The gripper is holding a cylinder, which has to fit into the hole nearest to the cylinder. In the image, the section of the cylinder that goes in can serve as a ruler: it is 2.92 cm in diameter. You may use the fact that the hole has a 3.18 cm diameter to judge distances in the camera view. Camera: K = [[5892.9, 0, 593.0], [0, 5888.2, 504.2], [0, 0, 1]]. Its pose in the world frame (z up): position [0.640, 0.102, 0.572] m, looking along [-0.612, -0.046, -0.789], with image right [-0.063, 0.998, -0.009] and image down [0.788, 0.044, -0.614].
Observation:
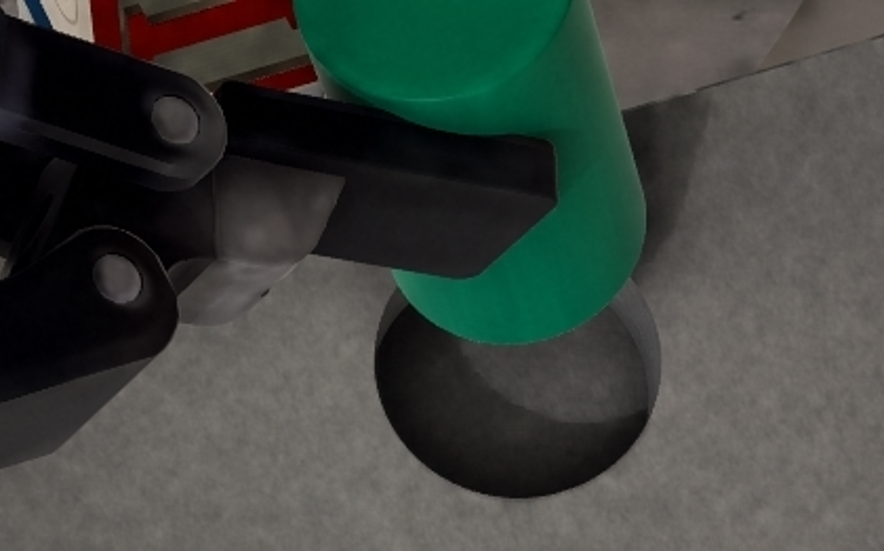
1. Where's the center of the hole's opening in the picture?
(518, 361)
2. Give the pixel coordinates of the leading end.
(516, 228)
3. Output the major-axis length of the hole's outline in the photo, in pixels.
288
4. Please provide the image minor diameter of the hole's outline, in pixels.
272
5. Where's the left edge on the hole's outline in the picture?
(374, 358)
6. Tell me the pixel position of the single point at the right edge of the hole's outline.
(661, 363)
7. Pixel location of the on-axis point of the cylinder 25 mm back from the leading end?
(479, 129)
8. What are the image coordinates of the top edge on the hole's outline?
(518, 221)
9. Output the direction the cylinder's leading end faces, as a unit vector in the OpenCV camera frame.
[0.14, 0.37, 0.92]
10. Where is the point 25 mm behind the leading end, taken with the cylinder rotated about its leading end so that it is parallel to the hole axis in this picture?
(529, 171)
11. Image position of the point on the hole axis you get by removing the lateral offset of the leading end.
(521, 346)
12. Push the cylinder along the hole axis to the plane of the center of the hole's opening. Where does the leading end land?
(512, 244)
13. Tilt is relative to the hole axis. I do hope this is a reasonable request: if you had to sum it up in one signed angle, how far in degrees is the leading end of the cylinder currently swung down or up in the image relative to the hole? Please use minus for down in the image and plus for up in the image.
-11°
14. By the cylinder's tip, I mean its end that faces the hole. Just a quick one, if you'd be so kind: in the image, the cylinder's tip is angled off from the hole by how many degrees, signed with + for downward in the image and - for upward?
+11°
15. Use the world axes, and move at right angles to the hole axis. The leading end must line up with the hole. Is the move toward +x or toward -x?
+x
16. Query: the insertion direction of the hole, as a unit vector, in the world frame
[-0.44, -0.11, -0.89]
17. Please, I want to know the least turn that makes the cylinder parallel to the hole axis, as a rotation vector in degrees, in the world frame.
[-12, 10, 5]
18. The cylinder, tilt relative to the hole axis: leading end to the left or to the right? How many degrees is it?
12° right
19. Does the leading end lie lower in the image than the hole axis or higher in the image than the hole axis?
Higher
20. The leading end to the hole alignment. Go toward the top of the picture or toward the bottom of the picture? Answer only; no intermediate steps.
Down
